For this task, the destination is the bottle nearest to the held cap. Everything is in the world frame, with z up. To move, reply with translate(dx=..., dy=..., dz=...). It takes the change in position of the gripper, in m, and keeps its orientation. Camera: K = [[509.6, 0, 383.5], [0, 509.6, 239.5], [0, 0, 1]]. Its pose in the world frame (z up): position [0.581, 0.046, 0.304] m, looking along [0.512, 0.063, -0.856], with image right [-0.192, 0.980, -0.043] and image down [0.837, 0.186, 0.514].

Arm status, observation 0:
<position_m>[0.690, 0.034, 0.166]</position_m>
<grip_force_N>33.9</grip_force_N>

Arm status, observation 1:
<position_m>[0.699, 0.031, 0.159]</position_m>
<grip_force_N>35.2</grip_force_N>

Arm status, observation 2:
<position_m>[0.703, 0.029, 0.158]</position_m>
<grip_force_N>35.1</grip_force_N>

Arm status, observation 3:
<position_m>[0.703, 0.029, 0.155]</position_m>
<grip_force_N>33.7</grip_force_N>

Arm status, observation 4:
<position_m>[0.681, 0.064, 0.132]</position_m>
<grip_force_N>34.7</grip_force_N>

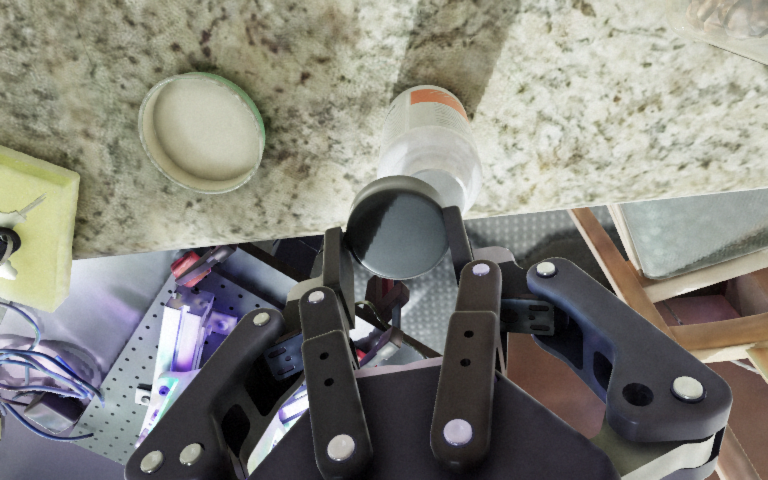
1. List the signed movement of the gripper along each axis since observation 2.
[-0.022, 0.035, -0.026]
